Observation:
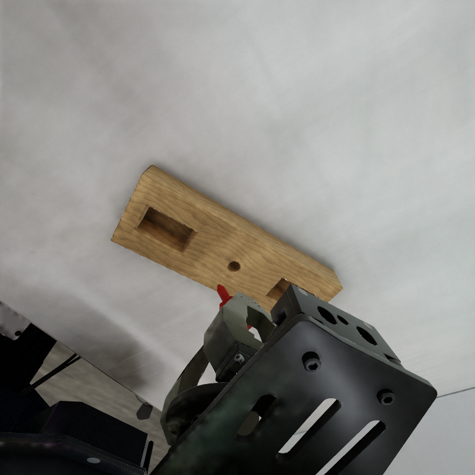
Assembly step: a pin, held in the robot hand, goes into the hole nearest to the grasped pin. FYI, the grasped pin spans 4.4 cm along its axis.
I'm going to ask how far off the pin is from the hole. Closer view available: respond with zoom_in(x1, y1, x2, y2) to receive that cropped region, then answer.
zoom_in(170, 230, 270, 330)
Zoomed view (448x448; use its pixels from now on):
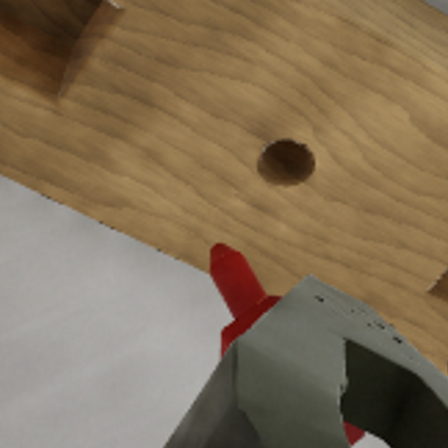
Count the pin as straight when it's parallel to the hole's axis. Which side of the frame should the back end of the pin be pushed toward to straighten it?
Left
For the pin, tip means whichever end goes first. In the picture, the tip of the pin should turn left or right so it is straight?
right
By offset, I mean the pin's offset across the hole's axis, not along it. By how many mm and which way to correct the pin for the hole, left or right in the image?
11.7 mm right
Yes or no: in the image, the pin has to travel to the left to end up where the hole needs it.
No
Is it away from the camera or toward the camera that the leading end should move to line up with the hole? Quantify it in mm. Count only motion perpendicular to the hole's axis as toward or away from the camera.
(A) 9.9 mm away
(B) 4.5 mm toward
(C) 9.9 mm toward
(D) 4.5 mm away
C
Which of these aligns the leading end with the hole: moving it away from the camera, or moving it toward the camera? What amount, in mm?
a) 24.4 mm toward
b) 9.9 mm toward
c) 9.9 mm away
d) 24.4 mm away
b
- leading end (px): (217, 248)
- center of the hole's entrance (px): (285, 163)
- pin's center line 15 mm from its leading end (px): (249, 304)
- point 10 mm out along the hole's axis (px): (285, 196)
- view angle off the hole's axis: 37°
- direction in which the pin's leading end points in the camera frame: [-0.42, -0.50, 0.76]
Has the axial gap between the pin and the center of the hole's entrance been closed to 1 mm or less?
no
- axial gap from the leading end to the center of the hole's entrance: 13.1 mm
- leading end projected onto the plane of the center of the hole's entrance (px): (221, 202)
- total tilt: 24°
